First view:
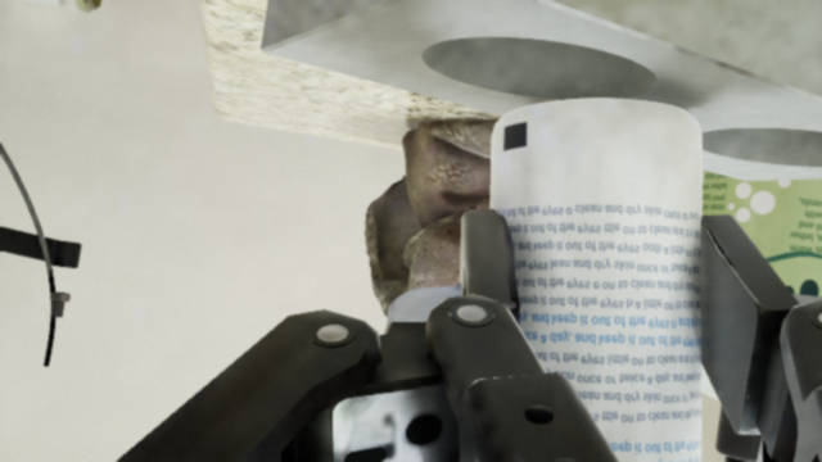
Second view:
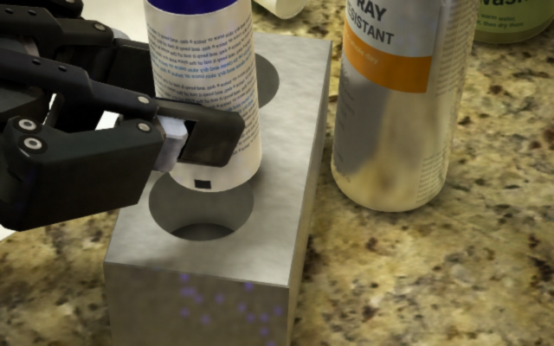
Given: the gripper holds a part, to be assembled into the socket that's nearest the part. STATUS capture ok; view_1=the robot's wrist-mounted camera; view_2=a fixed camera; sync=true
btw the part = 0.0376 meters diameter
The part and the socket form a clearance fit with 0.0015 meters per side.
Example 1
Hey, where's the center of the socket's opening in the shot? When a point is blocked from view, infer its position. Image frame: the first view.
(537, 72)
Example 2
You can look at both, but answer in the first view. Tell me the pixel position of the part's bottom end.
(594, 116)
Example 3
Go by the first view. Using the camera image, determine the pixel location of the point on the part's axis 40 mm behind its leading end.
(592, 335)
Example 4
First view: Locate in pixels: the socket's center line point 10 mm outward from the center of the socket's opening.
(529, 128)
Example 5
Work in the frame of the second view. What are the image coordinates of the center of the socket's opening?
(201, 200)
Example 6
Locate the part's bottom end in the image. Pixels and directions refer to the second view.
(214, 163)
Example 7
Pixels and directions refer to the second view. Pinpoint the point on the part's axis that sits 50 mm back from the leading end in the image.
(203, 61)
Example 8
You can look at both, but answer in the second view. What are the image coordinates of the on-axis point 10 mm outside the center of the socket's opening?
(200, 182)
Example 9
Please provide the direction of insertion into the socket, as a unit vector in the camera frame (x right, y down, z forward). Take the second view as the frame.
[-0.02, 0.68, 0.74]
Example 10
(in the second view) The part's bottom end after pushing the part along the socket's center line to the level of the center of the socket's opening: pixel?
(214, 171)
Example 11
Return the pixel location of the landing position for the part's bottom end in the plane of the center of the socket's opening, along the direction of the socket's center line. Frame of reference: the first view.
(597, 94)
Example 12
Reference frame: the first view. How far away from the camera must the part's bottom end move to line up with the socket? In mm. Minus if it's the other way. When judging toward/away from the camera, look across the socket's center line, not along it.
-11.7
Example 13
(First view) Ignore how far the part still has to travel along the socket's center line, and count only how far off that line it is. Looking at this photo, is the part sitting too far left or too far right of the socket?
It's sitting too far right.
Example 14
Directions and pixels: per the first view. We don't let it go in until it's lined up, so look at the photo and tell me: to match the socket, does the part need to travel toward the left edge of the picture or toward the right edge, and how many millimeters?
Toward the left edge, 11.0 mm
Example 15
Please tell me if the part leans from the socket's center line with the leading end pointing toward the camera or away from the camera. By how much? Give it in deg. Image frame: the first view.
away, 1 degree
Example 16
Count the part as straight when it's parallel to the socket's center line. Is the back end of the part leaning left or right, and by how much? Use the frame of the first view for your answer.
Right, 7°
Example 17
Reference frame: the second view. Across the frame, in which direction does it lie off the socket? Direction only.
right
